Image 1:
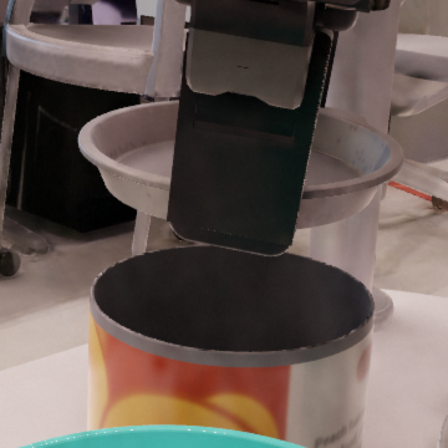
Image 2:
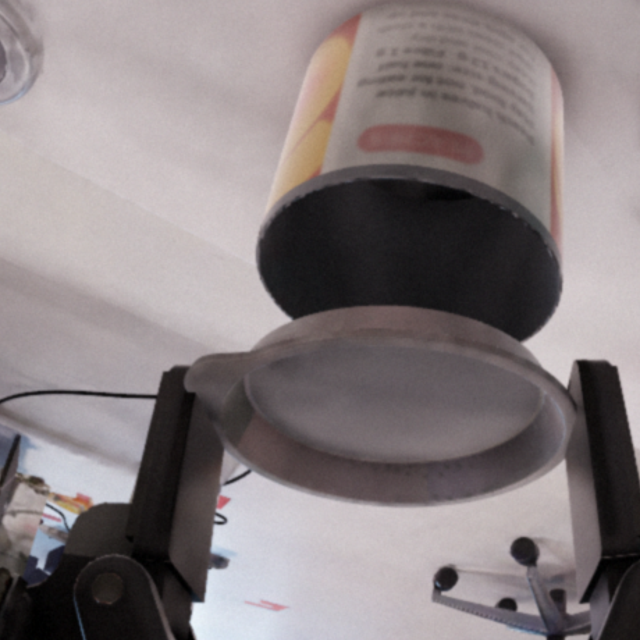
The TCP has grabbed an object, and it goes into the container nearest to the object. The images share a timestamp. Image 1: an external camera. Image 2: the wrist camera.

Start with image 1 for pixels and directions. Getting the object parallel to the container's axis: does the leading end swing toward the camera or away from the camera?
Toward
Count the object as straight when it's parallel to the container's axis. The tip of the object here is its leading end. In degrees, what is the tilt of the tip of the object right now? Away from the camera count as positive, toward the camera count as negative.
+5°
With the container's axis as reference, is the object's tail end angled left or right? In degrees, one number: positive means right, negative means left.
0
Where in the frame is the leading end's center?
x=238, y=179
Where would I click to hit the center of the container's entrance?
x=232, y=290
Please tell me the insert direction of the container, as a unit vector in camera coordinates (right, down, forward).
[-0.05, 0.94, 0.33]
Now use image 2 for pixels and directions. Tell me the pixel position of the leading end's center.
x=393, y=395
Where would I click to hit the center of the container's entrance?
x=406, y=285
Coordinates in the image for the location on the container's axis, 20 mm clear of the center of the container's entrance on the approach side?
x=394, y=370
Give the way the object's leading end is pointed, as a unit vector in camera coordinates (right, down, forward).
[0.04, -0.75, 0.66]
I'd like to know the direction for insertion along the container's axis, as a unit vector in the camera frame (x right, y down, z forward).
[0.12, -0.76, 0.64]
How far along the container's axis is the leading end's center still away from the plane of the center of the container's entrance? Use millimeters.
25.2 mm
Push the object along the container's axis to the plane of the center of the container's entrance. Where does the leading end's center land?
x=409, y=285
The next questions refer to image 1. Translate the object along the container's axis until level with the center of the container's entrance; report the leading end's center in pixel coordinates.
x=232, y=291
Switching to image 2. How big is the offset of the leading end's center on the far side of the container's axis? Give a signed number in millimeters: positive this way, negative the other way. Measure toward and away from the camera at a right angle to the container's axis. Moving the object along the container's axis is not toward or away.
-0.2
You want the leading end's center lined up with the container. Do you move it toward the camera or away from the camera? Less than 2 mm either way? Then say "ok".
ok
